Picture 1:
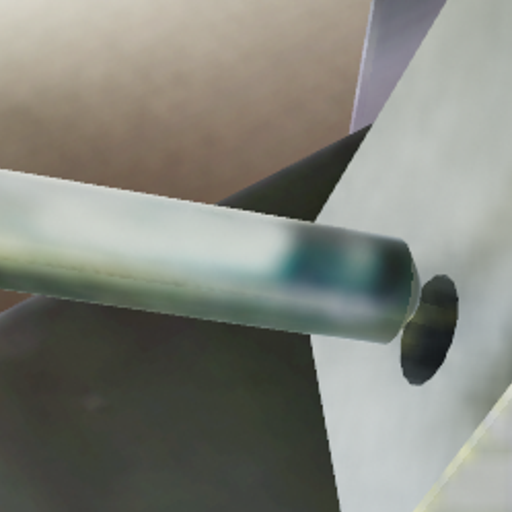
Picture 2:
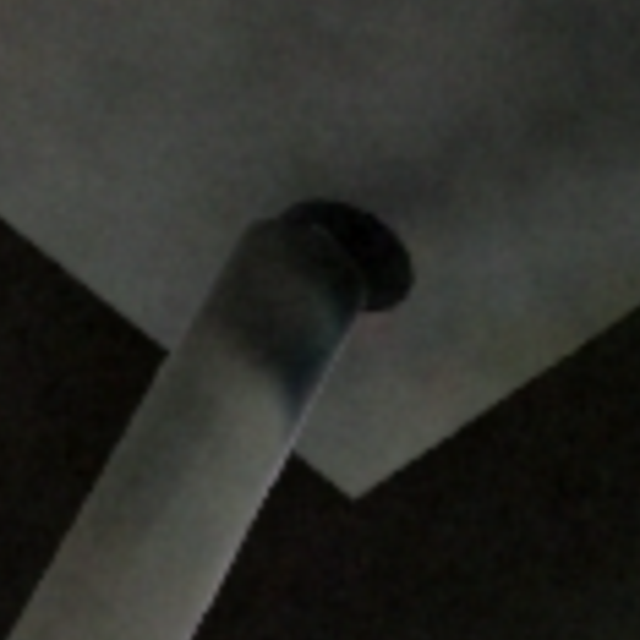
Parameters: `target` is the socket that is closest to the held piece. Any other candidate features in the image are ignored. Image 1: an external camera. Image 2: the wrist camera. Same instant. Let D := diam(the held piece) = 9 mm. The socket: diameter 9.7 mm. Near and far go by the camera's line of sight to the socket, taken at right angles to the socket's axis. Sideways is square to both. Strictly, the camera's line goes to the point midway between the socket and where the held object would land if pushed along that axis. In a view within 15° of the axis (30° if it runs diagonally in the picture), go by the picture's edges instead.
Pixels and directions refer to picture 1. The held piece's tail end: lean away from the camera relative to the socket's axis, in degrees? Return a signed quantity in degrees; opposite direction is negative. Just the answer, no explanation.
3
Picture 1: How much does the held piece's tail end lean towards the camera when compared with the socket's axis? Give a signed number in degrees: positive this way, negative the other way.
-3
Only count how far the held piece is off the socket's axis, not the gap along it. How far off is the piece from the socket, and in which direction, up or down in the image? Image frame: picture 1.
2.5 mm up
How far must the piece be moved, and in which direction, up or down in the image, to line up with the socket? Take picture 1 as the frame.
2.5 mm down
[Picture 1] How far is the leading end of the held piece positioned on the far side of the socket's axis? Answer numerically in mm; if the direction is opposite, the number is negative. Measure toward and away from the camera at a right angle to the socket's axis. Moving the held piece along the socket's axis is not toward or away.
1.1
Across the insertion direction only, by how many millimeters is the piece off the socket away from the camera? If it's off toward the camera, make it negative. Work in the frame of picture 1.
+1.1 mm
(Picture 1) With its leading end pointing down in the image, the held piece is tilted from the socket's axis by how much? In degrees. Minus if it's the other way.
-7
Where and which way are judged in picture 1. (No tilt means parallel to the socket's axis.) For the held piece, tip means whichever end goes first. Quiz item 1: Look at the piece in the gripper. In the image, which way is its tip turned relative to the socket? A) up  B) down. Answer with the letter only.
A
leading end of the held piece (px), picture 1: (411, 294)
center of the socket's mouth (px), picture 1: (428, 330)
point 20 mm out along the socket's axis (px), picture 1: (215, 268)
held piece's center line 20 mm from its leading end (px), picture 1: (187, 259)
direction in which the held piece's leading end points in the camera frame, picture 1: [0.93, 0.09, 0.36]
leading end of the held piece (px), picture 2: (313, 245)
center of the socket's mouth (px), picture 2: (342, 256)
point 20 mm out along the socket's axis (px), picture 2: (223, 483)
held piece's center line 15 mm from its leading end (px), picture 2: (214, 429)
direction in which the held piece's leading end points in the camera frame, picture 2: [0.38, -0.66, 0.64]
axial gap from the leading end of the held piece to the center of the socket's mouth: 1.9 mm
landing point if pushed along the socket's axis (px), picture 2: (324, 225)
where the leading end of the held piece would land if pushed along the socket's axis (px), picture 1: (430, 300)
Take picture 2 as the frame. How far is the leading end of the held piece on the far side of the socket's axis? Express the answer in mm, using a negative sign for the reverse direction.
-1.9
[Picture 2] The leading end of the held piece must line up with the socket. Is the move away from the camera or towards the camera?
away
